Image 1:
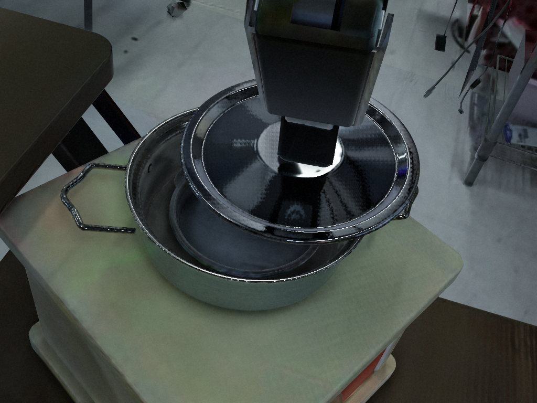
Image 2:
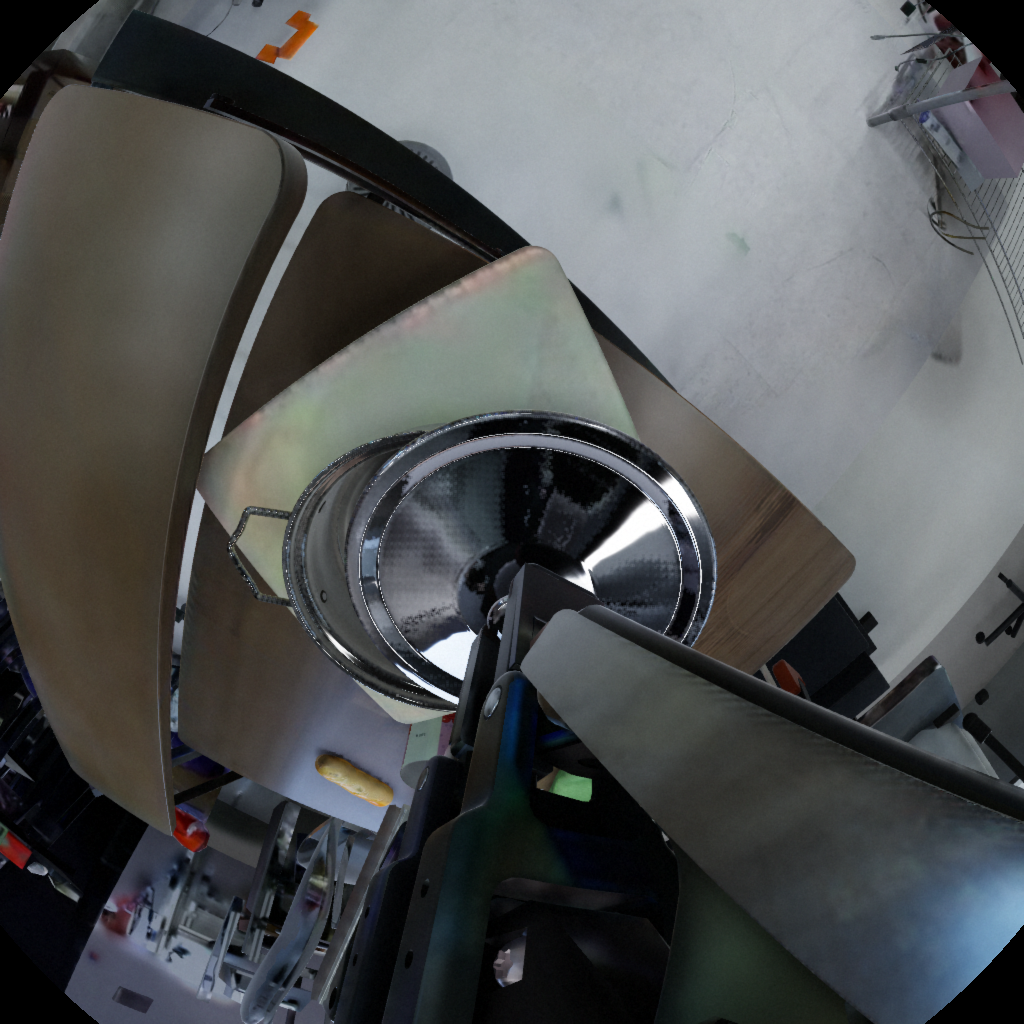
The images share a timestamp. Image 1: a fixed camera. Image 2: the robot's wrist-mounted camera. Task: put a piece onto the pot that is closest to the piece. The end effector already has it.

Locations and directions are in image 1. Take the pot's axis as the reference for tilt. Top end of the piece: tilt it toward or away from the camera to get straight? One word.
away
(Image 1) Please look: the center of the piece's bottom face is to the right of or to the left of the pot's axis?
Right
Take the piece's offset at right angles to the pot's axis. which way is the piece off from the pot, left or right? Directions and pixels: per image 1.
right
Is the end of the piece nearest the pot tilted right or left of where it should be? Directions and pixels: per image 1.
right
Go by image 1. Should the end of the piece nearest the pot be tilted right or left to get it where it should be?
left
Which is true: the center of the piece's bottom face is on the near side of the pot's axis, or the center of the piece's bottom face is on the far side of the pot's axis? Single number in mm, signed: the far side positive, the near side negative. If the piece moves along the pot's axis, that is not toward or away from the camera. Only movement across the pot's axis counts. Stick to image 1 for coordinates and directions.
+16
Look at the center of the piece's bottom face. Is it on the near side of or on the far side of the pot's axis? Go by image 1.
Far side
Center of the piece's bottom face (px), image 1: (299, 153)
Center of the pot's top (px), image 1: (252, 180)
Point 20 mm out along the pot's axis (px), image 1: (258, 143)
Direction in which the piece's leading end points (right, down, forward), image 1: [-0.06, 0.67, 0.74]
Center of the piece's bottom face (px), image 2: (527, 595)
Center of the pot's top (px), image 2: (446, 603)
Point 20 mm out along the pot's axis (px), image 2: (437, 653)
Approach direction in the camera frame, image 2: [0.01, -0.45, 0.89]
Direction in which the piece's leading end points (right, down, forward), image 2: [0.09, -0.45, 0.89]
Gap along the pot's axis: 5 mm
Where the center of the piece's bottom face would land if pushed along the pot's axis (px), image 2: (527, 584)
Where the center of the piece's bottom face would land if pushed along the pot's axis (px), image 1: (297, 162)
